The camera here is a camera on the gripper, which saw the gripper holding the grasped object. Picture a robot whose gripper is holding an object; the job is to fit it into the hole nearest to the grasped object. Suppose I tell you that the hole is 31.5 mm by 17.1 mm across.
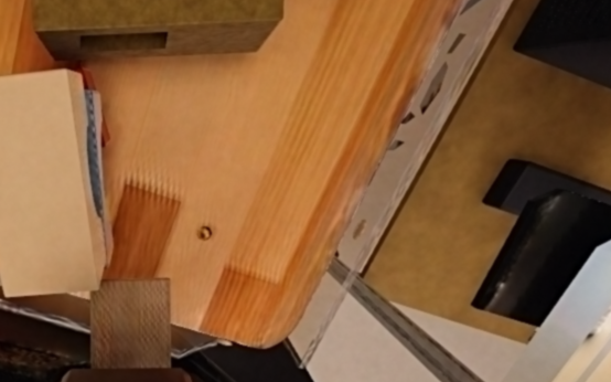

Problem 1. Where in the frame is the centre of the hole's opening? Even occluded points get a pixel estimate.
(121, 42)
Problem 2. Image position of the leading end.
(130, 278)
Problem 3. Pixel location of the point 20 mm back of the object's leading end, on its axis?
(131, 331)
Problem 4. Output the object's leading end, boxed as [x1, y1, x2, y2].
[89, 277, 170, 279]
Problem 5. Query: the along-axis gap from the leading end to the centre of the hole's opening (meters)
0.0831
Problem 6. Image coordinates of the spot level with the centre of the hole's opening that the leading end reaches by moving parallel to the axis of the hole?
(121, 35)
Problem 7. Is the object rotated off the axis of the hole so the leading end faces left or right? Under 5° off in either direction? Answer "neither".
neither
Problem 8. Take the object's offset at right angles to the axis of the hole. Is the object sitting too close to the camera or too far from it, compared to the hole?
Too close
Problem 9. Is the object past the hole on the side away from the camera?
No
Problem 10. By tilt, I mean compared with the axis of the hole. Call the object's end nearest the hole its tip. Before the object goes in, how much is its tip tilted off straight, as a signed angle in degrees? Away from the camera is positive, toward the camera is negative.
+9°
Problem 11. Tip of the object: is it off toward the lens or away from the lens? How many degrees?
Away from the lens, 9°
